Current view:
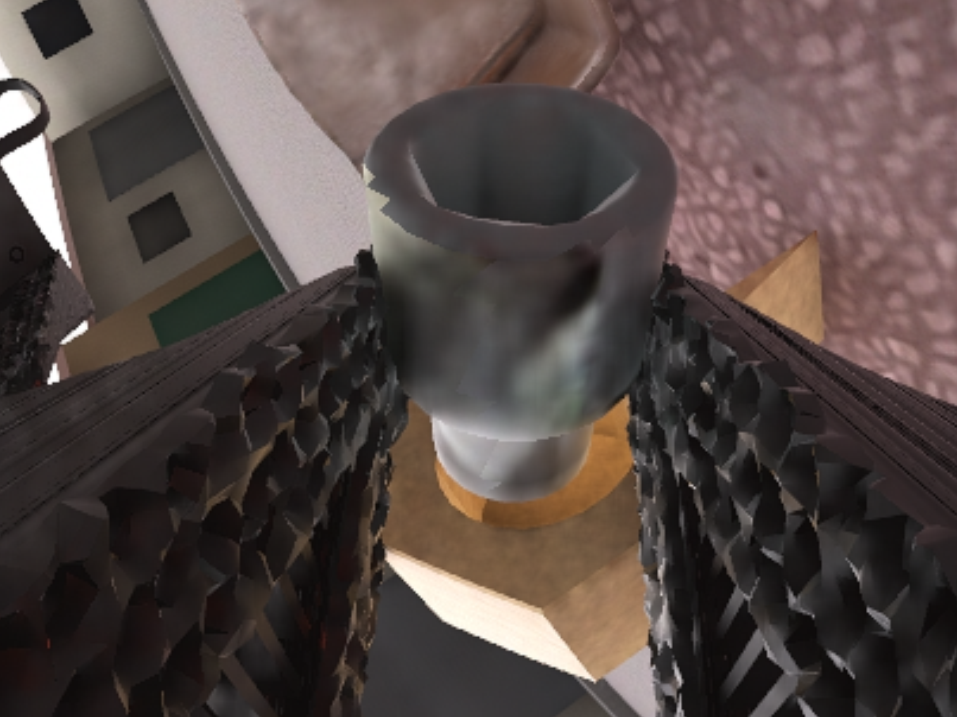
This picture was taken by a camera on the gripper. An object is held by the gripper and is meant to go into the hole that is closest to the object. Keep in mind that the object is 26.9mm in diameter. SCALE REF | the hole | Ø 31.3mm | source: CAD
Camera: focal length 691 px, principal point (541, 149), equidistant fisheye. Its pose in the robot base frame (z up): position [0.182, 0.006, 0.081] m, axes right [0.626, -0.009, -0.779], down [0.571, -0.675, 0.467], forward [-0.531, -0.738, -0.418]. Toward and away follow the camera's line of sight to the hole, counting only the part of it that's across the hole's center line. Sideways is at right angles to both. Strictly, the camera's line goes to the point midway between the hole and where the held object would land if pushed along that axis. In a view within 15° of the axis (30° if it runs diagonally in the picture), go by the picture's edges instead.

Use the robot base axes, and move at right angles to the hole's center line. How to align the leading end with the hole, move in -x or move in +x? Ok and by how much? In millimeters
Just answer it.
-x, 6.6 mm
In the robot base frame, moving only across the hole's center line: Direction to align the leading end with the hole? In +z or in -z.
-z
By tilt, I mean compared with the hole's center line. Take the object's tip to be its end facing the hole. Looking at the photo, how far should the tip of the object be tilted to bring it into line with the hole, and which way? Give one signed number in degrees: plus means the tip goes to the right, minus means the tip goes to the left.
16°
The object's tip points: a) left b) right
a
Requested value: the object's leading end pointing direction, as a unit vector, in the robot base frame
[0.17, -0.96, 0.21]
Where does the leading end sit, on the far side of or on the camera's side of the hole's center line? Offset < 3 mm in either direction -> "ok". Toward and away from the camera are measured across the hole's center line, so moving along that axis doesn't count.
camera's side
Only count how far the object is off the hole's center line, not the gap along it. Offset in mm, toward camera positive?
8.5 mm
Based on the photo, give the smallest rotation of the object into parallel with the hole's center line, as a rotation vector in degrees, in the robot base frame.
[11, 5, 16]
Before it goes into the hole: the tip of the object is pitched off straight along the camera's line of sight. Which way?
Away from the lens
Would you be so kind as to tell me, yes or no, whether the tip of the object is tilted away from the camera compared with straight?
Yes
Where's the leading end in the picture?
(512, 438)
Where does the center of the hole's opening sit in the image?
(536, 437)
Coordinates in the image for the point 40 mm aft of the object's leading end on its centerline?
(521, 176)
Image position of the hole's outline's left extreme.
(438, 481)
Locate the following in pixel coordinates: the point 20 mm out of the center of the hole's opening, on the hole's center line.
(491, 341)
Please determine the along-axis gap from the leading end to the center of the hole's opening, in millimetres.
11.0 mm
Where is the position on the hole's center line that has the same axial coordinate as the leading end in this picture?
(513, 388)
